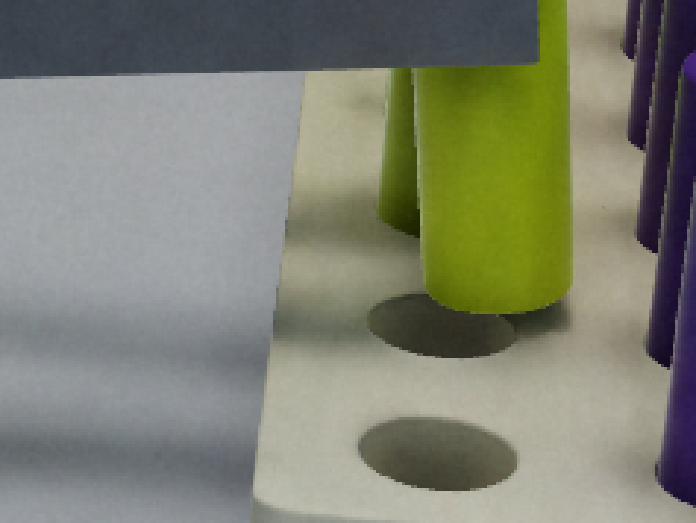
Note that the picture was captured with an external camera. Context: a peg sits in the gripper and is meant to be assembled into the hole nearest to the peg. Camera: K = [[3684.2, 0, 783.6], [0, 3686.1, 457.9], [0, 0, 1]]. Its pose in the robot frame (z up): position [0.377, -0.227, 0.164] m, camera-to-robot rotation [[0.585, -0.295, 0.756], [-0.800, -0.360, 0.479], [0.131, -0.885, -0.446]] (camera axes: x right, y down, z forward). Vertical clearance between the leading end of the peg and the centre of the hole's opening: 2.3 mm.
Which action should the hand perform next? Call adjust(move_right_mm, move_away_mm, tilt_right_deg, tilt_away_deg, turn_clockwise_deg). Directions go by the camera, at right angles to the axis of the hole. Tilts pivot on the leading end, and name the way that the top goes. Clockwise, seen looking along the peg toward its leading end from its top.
adjust(-4.9, -5.3, 7, 1, 0)
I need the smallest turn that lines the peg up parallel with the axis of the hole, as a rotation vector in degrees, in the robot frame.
[5, 5, 0]
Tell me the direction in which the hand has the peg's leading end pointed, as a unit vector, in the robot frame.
[0.09, -0.09, -0.99]
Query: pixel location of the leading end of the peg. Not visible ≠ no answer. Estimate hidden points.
[498, 284]
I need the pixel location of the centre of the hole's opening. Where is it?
[442, 324]
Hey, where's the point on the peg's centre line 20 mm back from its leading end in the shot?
[491, 89]
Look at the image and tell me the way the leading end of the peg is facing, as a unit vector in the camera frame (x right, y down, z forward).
[0.00, 0.89, 0.46]
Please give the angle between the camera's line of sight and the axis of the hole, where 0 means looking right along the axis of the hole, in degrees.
65°
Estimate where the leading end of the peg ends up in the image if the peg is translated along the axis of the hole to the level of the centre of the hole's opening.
[496, 306]
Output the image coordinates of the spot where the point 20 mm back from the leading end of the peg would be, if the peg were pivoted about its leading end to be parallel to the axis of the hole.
[519, 90]
